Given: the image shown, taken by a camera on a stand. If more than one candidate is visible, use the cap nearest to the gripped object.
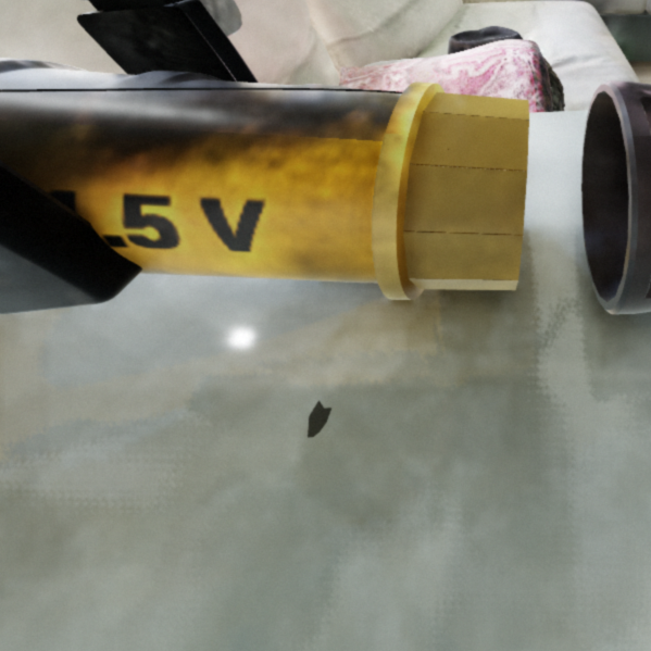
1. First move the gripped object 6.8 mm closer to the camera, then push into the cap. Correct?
Not yet. Tilt the gripped object's rear end 2.8° down in the image and 3.0° farther from the camera, pivoting on its leading end. Then make that move, and slide it straight in.
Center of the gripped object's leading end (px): (521, 191)
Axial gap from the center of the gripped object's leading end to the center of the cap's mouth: 18.3 mm
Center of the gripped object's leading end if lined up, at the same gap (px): (521, 191)
